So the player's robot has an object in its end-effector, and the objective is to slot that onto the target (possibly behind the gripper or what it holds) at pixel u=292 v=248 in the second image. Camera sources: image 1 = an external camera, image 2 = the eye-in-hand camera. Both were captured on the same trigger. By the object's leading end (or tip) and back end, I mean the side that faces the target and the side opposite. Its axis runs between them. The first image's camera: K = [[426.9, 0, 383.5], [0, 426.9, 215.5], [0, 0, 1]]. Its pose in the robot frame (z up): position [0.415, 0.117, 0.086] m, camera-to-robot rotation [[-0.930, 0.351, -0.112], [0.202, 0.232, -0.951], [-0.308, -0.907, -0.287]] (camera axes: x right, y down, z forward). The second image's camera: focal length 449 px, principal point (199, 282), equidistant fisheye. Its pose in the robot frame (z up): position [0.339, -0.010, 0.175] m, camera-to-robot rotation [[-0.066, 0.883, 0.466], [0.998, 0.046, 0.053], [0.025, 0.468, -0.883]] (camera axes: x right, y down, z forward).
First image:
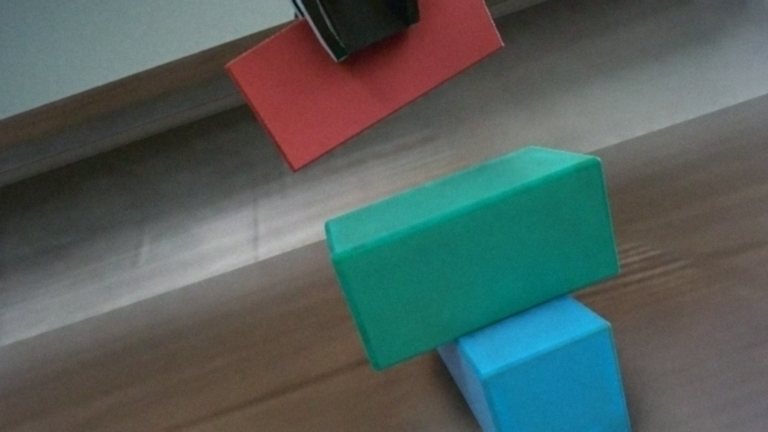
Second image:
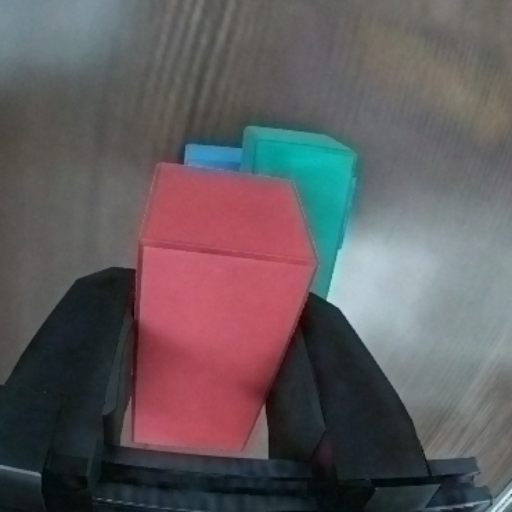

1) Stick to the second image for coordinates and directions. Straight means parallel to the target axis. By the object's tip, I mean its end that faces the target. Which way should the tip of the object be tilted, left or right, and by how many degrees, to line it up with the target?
Left, 6 degrees

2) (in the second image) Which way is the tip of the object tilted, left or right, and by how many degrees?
Right, 6 degrees

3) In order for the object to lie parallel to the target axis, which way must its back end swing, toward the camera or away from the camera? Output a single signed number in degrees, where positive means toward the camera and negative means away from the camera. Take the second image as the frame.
+10

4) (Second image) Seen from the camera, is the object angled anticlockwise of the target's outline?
No

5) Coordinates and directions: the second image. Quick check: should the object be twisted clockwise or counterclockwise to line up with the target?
counterclockwise

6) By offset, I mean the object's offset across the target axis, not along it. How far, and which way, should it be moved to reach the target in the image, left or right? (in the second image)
24.7 mm right
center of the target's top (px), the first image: (447, 191)
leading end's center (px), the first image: (390, 110)
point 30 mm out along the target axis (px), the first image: (410, 62)
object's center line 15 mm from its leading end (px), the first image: (362, 60)
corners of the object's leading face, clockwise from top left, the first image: (300, 160), (467, 59), (505, 45), (293, 173)
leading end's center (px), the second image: (206, 281)
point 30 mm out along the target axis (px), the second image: (319, 300)
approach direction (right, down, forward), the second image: [-0.03, -0.47, 0.88]
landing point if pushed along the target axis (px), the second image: (203, 248)
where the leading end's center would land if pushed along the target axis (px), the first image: (411, 177)

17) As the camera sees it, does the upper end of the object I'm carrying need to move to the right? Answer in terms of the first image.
Yes

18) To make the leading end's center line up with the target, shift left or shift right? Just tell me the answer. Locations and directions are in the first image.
right

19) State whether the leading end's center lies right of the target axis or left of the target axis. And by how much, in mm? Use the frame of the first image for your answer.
left, 7.9 mm
